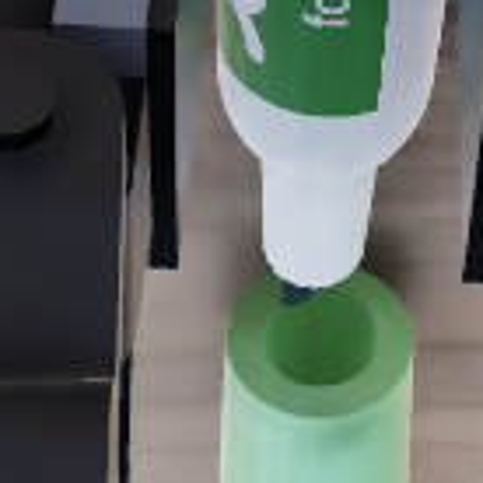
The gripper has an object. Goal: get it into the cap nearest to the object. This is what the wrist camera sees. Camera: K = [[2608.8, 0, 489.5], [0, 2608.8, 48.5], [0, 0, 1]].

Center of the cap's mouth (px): (319, 337)
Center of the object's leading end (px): (300, 298)
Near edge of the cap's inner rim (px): (318, 387)
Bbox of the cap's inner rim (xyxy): [263, 289, 377, 386]
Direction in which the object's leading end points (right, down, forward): [-0.09, 0.62, 0.78]
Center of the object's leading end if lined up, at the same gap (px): (320, 317)
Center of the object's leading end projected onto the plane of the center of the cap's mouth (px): (299, 317)
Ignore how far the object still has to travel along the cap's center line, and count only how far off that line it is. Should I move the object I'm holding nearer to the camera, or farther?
I should move it nearer.
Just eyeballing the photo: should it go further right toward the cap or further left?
It should go further right.
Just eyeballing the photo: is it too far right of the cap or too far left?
It's too far left.
